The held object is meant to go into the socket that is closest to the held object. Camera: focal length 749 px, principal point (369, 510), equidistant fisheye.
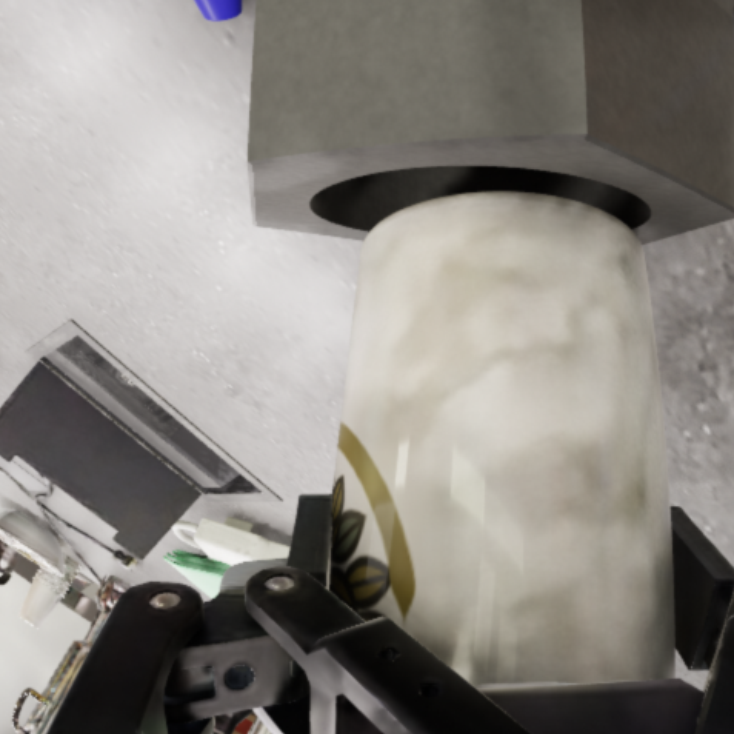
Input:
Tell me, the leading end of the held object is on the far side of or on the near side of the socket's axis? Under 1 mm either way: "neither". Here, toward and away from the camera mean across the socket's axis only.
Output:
far side
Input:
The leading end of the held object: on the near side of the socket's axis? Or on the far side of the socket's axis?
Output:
far side
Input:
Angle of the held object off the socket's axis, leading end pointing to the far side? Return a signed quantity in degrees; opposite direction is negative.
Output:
12
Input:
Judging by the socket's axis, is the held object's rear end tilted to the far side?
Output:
no
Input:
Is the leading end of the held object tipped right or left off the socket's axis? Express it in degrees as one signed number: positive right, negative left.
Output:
-1
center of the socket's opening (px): (480, 212)
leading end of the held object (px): (502, 247)
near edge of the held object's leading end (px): (503, 186)
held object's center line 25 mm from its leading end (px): (502, 349)
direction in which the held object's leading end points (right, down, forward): [0.03, -1.00, 0.03]
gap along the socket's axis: 7 mm
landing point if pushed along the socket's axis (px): (502, 219)
